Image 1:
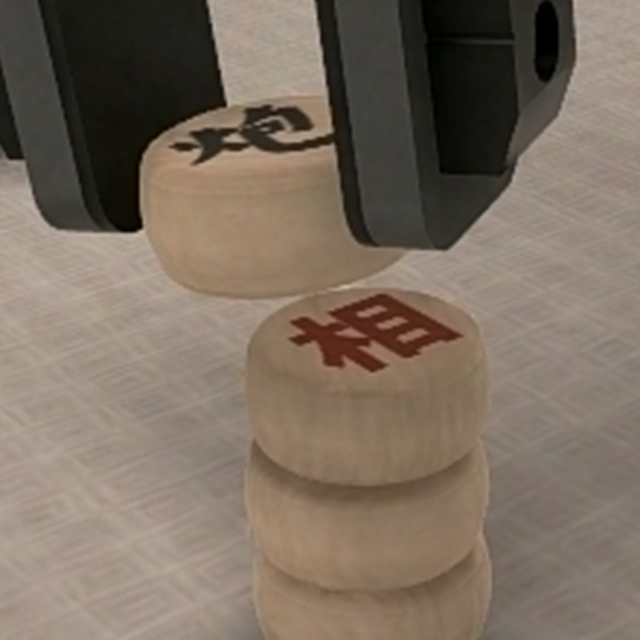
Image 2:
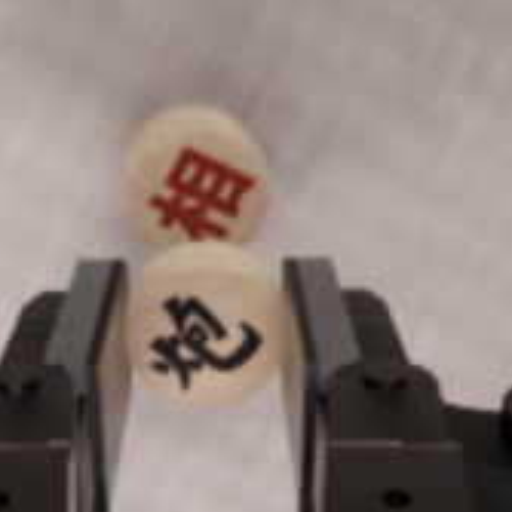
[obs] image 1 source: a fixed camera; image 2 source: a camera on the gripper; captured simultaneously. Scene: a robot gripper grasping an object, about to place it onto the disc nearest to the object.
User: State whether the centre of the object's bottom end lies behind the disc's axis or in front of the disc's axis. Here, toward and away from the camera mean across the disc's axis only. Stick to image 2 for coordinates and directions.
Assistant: Behind
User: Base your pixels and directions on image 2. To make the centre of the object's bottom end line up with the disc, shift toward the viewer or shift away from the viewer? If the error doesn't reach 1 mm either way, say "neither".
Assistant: Toward
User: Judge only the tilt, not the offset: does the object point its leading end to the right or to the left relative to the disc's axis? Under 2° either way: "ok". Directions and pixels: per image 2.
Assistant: Right
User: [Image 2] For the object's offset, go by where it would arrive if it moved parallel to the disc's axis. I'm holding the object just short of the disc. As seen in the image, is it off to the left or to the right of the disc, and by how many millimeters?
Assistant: To the left, 3.4 mm
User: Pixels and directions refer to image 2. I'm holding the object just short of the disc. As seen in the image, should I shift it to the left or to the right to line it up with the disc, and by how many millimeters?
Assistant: To the right, 3.4 mm
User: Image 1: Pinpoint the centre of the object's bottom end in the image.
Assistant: [294, 248]
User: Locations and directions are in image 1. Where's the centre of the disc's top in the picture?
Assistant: [365, 332]
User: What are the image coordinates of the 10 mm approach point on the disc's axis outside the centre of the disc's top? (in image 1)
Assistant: [362, 239]
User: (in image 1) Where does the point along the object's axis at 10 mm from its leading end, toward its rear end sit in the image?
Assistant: [277, 140]
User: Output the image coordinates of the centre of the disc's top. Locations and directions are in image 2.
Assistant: [199, 199]
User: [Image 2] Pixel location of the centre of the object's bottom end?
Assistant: [206, 310]
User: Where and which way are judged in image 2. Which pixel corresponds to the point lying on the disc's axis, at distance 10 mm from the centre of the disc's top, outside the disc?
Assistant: [204, 218]
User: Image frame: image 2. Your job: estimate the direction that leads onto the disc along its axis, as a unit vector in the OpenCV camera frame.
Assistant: [-0.08, -0.28, 0.96]
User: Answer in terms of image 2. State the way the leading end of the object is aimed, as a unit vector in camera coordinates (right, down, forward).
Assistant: [0.02, -0.30, 0.95]
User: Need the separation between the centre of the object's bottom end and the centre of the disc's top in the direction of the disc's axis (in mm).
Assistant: 14.5 mm
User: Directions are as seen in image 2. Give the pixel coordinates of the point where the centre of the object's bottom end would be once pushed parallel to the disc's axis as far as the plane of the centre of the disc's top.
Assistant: [198, 276]
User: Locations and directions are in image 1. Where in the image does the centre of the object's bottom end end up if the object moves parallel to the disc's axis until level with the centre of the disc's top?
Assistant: [302, 394]
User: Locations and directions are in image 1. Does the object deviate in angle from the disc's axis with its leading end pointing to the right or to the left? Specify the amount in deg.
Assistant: Right, 5°
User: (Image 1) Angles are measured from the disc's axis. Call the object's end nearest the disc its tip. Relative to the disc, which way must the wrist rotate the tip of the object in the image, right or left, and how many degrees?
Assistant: Left, 5 degrees
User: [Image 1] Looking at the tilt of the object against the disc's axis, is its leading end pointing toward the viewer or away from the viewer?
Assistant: Toward
